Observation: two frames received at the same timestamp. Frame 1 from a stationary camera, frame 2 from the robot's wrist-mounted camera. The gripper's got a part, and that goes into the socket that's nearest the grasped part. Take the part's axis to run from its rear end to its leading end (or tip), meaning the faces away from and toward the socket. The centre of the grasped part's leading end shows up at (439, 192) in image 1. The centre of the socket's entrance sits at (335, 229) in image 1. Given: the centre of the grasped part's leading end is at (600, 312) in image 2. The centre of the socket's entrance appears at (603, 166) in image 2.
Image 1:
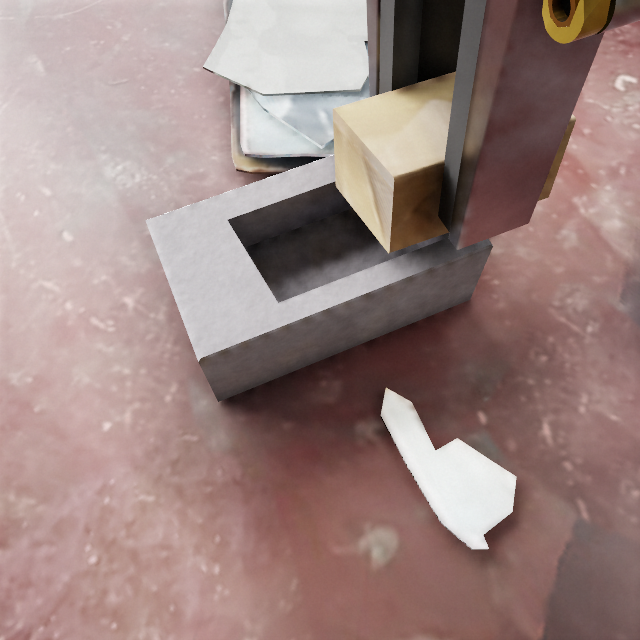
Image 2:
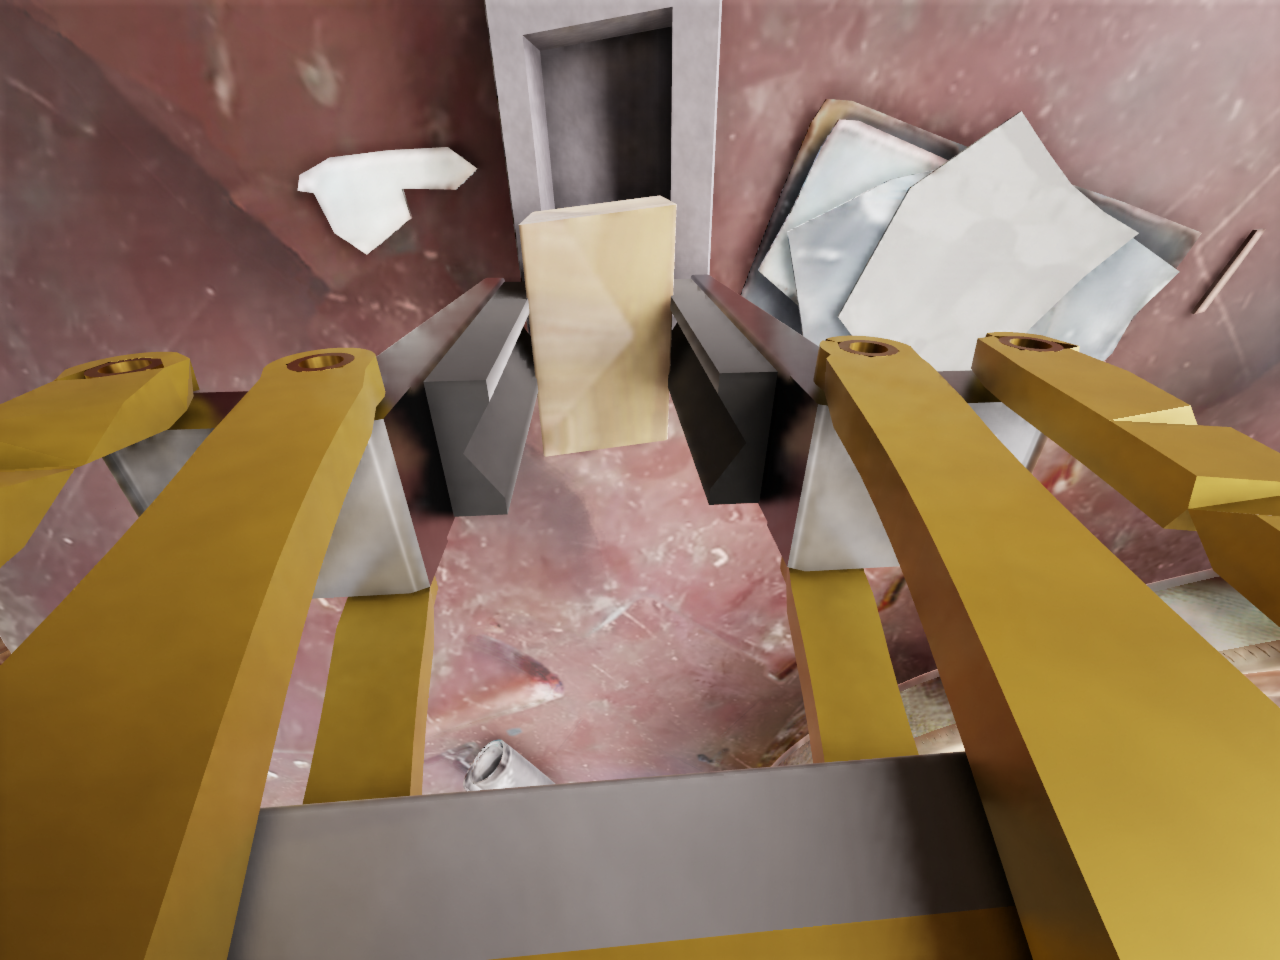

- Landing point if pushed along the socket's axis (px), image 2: (601, 309)
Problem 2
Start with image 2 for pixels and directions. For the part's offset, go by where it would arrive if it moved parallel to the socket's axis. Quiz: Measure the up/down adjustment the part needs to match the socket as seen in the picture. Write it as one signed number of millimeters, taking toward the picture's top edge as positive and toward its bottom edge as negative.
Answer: +32 mm
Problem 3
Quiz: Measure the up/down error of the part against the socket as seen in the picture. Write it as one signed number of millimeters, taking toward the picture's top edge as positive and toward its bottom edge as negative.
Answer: -32 mm
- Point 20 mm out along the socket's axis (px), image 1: (335, 185)
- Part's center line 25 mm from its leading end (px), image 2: (602, 340)
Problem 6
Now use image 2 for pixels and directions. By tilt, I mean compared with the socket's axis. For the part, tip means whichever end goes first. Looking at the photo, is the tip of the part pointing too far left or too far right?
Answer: It's pointing too far left.
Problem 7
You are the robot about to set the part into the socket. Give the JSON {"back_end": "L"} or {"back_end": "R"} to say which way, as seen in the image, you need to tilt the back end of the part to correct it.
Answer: {"back_end": "L"}
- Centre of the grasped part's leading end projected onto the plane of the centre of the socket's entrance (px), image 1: (438, 198)
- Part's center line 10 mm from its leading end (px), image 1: (443, 166)
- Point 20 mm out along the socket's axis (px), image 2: (592, 166)
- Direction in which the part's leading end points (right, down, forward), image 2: [-0.08, -0.53, 0.85]
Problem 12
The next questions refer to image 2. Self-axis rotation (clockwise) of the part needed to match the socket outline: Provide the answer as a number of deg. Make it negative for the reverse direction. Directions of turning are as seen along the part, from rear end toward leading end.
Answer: -1
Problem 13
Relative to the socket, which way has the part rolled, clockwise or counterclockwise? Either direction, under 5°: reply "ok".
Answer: ok
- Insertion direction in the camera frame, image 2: [0.05, -0.52, 0.85]
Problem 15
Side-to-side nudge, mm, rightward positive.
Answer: 2 mm
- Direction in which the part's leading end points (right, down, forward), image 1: [0.05, 0.55, 0.83]
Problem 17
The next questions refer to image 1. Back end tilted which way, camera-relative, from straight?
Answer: Away from the camera.
